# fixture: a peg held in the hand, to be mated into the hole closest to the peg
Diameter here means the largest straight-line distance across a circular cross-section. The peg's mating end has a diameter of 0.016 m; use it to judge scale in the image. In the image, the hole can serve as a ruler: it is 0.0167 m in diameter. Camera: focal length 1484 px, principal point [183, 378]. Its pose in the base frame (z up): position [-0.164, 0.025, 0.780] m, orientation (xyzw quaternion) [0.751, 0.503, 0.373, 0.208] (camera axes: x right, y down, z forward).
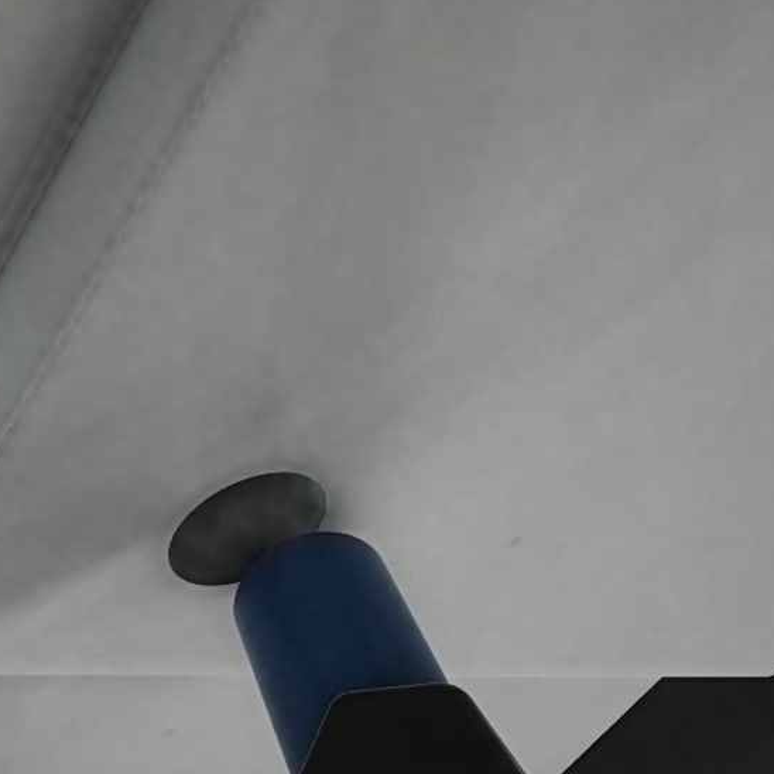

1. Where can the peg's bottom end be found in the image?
[310, 595]
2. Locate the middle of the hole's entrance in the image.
[248, 531]
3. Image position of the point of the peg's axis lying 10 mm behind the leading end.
[339, 660]
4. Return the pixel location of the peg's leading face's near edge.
[283, 537]
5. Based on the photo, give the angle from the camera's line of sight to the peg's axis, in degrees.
41°
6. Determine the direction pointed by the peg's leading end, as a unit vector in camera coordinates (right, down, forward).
[-0.19, -0.48, 0.86]
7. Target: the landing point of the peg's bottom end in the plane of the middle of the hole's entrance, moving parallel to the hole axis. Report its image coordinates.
[282, 541]
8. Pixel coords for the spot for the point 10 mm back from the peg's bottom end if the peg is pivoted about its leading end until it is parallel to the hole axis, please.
[353, 678]
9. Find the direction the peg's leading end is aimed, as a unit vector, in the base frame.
[0.33, 0.07, -0.94]
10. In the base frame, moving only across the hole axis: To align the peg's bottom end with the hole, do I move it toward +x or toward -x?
-x
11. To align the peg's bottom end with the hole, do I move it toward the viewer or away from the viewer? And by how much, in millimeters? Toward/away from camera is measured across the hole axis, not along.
Toward, 4.5 mm
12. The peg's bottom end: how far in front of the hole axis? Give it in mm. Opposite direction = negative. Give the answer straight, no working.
-4.5
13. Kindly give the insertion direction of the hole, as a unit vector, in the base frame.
[0.00, 0.00, -1.00]
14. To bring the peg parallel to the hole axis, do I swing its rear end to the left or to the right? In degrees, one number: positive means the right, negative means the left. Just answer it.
3
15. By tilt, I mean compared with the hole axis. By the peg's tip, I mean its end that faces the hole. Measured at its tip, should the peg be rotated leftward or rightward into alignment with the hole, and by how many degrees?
Leftward, 3°
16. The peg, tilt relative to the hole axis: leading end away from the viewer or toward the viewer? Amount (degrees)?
Away, 20°
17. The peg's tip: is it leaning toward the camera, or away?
away
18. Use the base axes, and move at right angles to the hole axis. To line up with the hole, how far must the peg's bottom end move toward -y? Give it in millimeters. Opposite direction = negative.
3.0
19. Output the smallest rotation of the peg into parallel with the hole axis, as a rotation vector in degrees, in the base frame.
[-4, 19, 0]
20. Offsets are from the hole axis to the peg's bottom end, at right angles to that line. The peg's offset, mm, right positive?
2.6 mm
